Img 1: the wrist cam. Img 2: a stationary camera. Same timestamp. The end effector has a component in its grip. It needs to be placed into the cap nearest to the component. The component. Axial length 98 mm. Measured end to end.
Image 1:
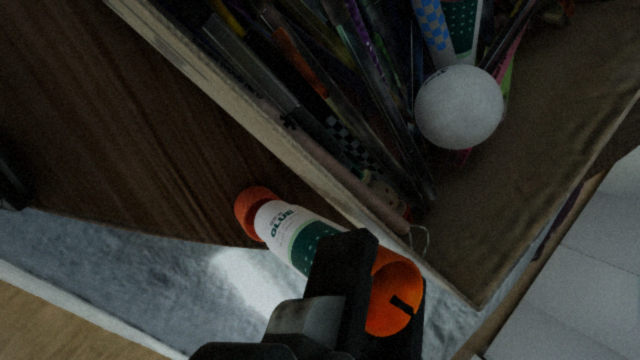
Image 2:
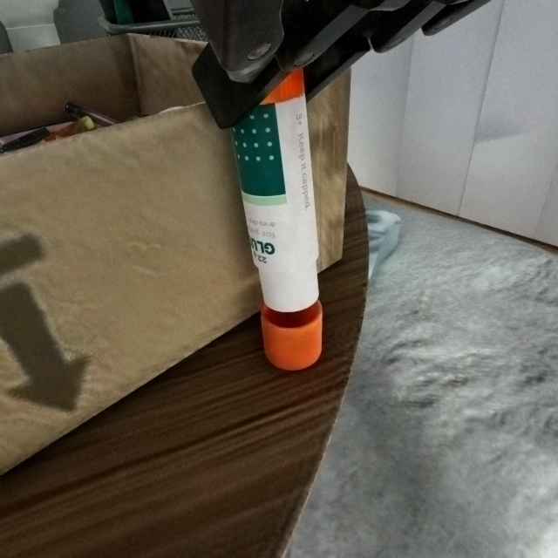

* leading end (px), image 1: (274, 221)
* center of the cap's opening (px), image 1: (266, 219)
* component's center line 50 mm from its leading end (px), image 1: (319, 250)
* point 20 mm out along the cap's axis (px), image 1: (278, 232)
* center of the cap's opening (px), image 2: (291, 308)
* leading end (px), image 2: (291, 295)
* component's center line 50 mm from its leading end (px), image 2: (276, 183)
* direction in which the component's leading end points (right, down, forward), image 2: [0.12, 0.84, 0.52]
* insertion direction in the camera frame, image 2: [0.05, 0.80, 0.59]
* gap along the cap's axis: 5 mm
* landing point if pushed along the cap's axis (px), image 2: (291, 303)
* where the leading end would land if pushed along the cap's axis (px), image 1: (272, 218)
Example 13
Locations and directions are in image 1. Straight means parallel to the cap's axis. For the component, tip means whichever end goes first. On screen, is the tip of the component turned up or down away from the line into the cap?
down
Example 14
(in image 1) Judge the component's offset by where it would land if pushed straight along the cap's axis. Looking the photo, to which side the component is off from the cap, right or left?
Right
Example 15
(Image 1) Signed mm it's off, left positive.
-3 mm
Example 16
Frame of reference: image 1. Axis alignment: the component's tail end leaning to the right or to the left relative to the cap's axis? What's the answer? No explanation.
right
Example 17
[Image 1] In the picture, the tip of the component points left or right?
left
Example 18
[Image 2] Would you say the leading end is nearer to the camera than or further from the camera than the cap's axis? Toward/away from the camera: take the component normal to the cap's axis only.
further
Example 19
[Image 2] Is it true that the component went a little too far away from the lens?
Yes
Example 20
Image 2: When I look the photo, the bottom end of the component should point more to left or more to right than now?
left
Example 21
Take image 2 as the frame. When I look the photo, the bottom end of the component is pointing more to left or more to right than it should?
right
